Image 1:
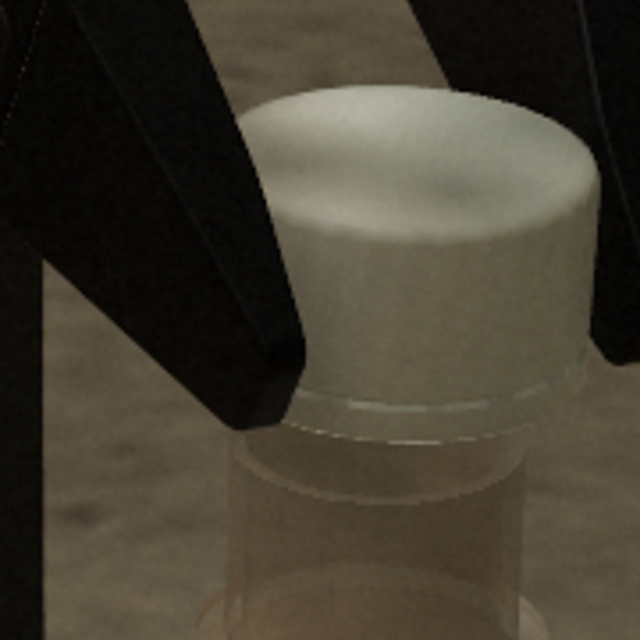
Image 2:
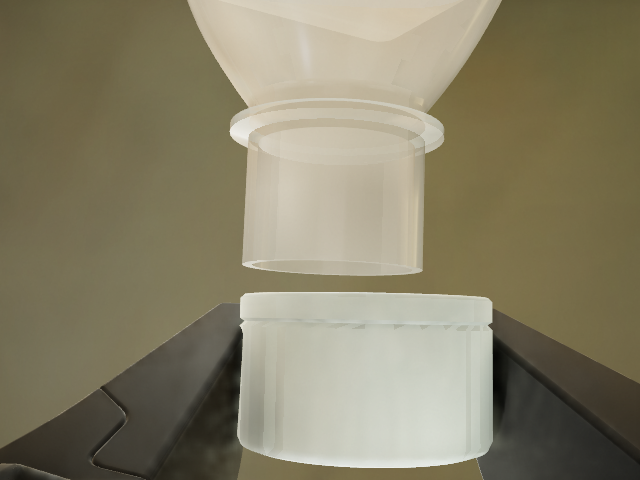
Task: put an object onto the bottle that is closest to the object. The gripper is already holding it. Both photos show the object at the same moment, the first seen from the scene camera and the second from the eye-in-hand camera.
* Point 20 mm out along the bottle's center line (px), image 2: (326,416)
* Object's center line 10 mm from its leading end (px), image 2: (364,374)
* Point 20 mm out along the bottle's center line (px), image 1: (383,215)
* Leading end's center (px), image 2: (365,296)
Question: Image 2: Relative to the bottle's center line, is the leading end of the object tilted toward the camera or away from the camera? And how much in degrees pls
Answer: 1° toward
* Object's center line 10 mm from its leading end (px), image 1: (400,252)
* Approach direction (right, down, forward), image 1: [-0.02, 0.92, 0.39]
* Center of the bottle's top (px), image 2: (332,268)
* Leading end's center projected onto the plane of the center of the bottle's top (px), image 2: (366,266)
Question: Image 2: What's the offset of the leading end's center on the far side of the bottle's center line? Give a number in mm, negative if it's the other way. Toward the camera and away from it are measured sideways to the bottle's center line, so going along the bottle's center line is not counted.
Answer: -5.0
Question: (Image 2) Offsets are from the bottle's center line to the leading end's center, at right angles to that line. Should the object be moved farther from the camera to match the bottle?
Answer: Yes
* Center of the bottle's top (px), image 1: (377,437)
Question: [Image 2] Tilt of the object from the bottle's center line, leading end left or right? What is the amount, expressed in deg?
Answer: 1° left
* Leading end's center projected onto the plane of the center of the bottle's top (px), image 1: (392,404)
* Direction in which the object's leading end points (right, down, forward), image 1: [-0.05, 0.92, 0.40]
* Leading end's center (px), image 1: (393,361)
